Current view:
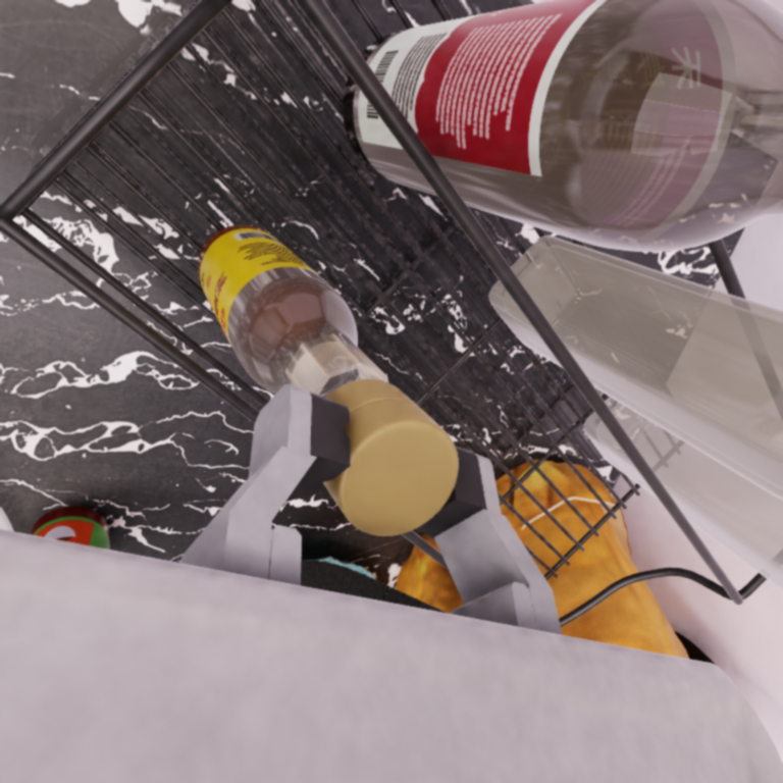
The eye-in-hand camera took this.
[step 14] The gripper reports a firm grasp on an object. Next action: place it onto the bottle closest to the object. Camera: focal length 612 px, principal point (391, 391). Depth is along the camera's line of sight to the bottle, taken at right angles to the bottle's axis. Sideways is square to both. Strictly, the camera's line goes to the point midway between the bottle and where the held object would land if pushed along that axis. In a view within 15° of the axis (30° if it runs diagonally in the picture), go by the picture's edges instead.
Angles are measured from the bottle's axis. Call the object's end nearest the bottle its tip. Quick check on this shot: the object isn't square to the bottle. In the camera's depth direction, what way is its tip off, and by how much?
Away from the camera, 2.7°

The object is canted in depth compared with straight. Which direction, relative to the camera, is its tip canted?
Away from the camera

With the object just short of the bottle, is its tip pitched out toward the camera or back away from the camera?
Back away from the camera

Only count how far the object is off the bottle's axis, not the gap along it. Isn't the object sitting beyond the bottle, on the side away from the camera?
Yes

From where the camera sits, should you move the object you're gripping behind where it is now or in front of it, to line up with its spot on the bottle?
In front

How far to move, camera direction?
4 mm toward the camera.
